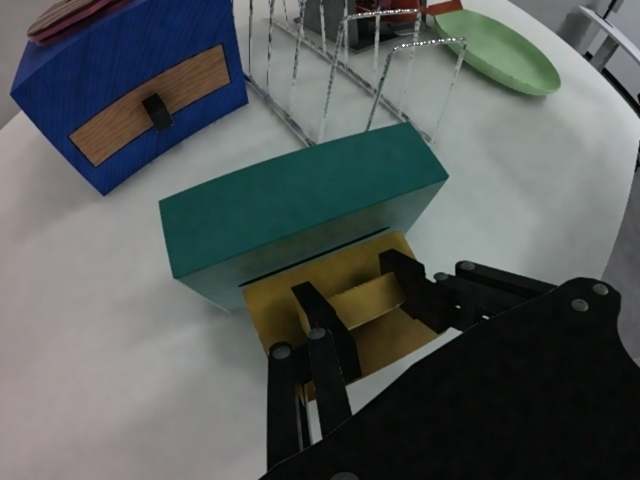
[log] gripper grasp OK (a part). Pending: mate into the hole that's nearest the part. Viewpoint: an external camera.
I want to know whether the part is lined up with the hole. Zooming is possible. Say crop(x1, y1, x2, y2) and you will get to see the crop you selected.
crop(170, 100, 480, 410)
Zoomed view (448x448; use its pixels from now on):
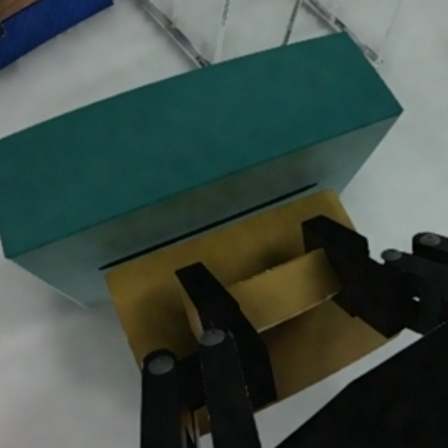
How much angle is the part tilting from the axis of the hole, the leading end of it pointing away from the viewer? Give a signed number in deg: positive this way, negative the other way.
+1
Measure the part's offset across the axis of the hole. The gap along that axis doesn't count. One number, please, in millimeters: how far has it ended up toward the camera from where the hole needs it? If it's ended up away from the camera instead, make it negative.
+7.2 mm
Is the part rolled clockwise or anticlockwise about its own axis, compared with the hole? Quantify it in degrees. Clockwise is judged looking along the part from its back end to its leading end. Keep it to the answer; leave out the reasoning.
clockwise, 4°
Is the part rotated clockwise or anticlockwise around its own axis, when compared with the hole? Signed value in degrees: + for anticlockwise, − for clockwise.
-4
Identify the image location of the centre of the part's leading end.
x=226, y=228
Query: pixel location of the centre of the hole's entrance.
x=213, y=225
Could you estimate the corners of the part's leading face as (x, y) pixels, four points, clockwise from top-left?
x=102, y=271, x=333, y=185, x=329, y=191, x=104, y=274
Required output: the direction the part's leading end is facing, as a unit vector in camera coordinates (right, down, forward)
[-0.40, -0.85, 0.34]
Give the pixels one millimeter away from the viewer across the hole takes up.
1.0
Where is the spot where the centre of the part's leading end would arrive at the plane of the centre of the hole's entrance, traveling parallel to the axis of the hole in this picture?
x=219, y=214
